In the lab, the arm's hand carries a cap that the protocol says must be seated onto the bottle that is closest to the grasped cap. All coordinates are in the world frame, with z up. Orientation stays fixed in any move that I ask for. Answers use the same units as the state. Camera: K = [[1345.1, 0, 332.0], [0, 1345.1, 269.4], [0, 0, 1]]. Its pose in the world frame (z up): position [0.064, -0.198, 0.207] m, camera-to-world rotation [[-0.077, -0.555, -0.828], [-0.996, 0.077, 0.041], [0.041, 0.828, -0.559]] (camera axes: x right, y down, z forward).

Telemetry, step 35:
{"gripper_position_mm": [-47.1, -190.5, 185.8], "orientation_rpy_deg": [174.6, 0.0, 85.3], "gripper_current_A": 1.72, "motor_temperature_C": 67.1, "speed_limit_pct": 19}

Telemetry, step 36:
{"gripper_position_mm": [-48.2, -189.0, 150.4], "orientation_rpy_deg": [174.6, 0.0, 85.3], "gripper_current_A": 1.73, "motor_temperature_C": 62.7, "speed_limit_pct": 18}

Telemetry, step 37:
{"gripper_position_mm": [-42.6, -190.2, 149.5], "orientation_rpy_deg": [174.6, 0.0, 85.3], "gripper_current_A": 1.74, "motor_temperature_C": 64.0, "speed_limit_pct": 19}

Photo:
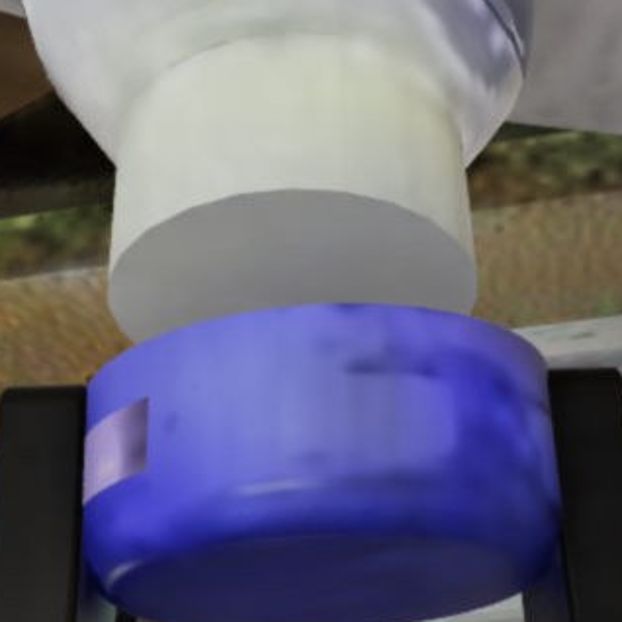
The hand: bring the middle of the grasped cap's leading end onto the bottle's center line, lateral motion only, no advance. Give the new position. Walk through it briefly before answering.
Now at [-42.6, -190.2, 149.5]
Move by [-8.3, 2.5, 0.0]
x: -42.6 - 8.3 = -50.9
y: -190.2 + 2.5 = -187.7
z: 149.5 + 0.0 = 149.5
Final answer: [-50.9, -187.7, 149.5]
